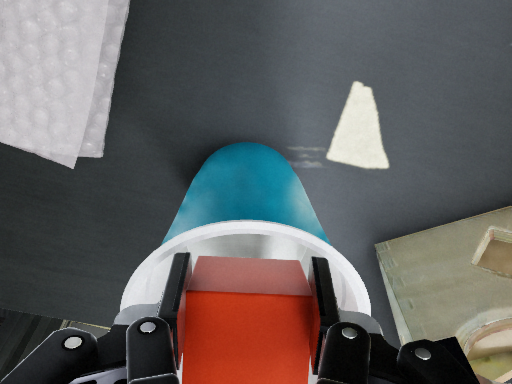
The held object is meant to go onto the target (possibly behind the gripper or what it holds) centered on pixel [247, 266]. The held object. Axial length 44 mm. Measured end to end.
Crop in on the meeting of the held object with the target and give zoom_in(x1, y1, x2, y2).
zoom_in(150, 194, 340, 384)
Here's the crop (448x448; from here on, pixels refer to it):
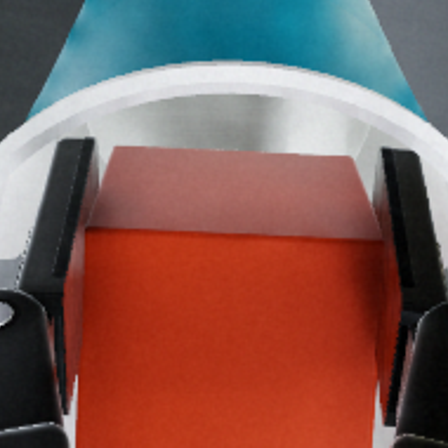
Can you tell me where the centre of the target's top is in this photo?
(228, 170)
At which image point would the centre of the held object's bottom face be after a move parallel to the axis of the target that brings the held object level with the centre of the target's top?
(227, 176)
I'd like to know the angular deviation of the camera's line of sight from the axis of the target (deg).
37 deg
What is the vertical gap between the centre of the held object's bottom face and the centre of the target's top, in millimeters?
26 mm
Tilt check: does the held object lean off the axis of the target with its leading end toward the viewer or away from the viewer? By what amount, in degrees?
Away, 20 deg
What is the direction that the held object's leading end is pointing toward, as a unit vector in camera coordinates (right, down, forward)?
[-0.02, -0.14, 0.99]
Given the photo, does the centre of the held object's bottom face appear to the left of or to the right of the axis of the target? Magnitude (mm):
0 mm
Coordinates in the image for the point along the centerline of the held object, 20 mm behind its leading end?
(227, 310)
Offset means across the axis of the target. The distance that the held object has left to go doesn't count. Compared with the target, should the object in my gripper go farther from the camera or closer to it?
It should go closer to the camera.
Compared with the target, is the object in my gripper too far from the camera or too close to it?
It's too far from the camera.
